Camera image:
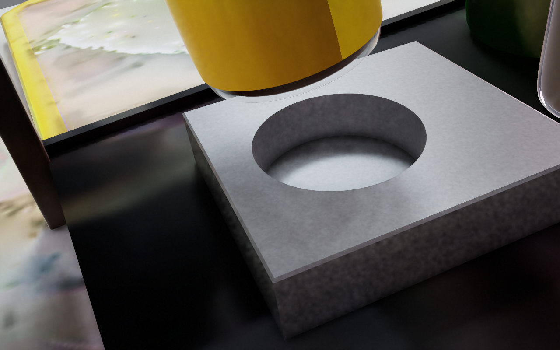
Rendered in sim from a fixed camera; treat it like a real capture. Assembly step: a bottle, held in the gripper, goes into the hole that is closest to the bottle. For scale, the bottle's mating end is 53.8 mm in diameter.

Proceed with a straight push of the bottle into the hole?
No. Tilt the bottle's rear end 11 degrees right, pivoting on its leading end. Move the bottle 11 mm right and 1 mm farther from the camera. Then push it straight in.
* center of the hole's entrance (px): (337, 136)
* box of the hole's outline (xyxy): [252, 93, 425, 191]
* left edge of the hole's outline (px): (251, 145)
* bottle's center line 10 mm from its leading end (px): (283, 24)
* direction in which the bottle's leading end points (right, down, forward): [0.31, 0.76, 0.57]
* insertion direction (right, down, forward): [0.13, 0.79, 0.60]
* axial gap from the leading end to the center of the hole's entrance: 29 mm
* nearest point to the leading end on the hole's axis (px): (330, 50)
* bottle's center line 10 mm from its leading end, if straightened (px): (289, 22)
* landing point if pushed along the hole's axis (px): (304, 141)
